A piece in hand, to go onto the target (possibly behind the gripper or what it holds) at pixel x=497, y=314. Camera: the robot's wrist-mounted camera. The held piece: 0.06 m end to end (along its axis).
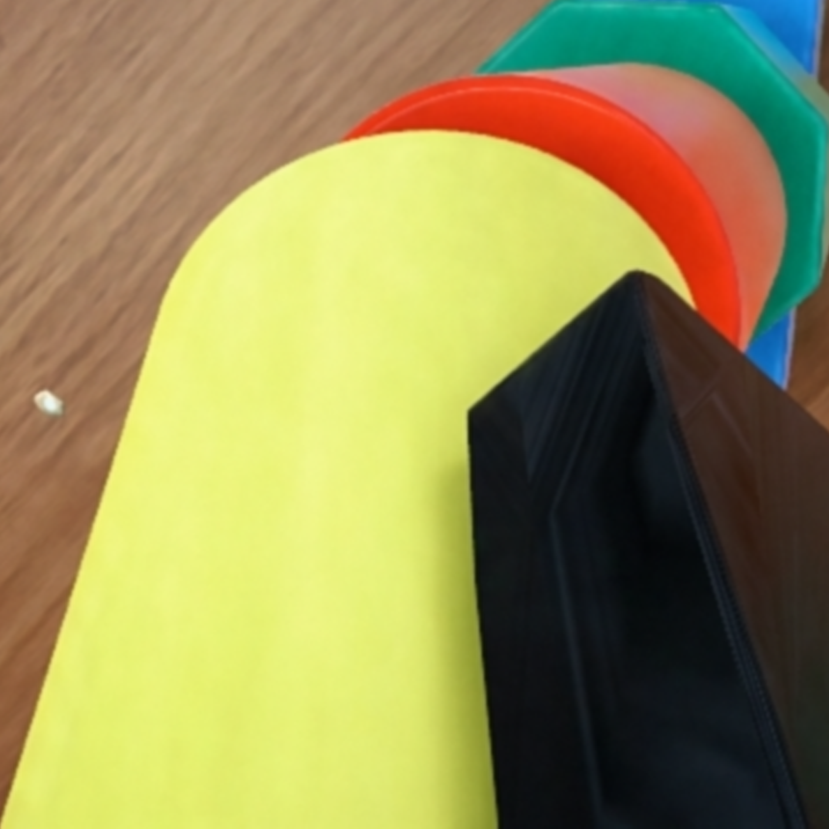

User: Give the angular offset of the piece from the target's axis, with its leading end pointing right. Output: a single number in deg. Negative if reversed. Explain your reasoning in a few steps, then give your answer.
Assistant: Leading end at (429, 381)
30 mm back along its center line: (436, 771)
If it were straight, that would be at (233, 533)
The difference has a component of 183.0 px right
At about 25.46 px/mm, that's 183.0 / 25.46 = 7.2 mm
Its back end leans asin(7.2 / 30) = 14° that way, so its leading end points left
=> -14

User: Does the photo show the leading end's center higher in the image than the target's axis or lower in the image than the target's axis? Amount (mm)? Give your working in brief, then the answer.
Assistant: Leading end at (429, 381), target at (497, 314)
Gap along the axis ≈ 14.4 mm
Pushed straight on, it lands at (485, 337)
Its miss has a component of 24.3 px down in the image
Scale that way ≈ 15.89 px/mm
Offset = 24.3 / 15.89 = 1.5 mm
=> 1.5 mm lower

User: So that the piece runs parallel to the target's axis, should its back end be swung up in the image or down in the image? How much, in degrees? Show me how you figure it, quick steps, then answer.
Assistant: Leading end at (429, 381)
30 mm back along its center line: (436, 771)
If it were straight, that would be at (233, 533)
The difference has a component of 245.5 px down in the image
At about 25.92 px/mm, that's 245.5 / 25.92 = 9.5 mm
Its back end leans asin(9.5 / 30) = 18° that way, so its leading end points up in the image
=> 18° up

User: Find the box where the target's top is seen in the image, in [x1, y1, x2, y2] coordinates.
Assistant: [270, 76, 739, 547]

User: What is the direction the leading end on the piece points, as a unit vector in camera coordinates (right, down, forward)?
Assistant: [-0.04, -0.38, 0.93]
